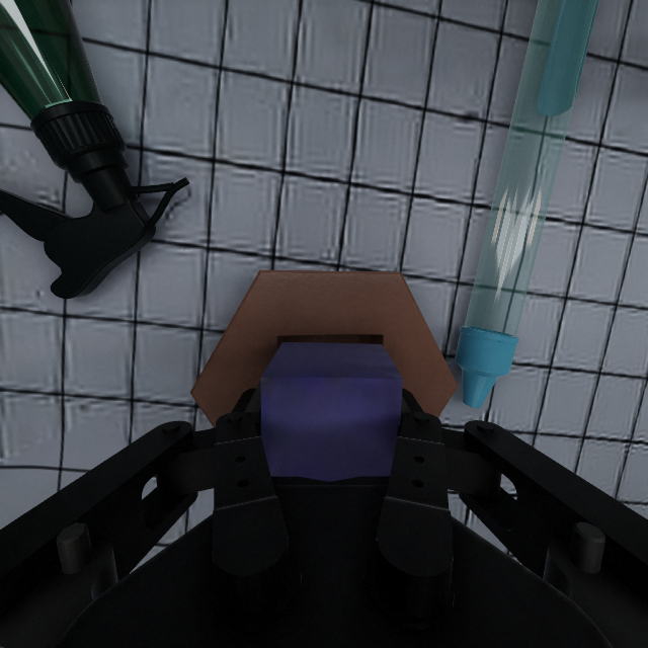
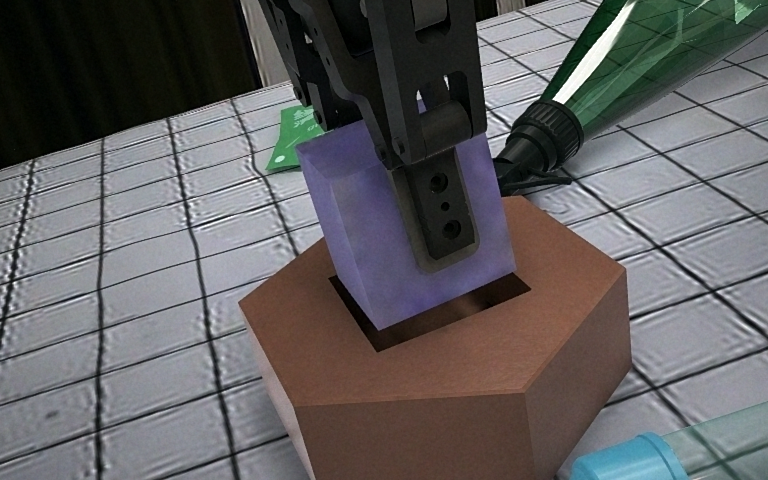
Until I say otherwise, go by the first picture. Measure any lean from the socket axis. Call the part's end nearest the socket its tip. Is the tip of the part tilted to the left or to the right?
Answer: The tip is tilted to the right.
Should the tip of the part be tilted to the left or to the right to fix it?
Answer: The tip should be tilted to the left.
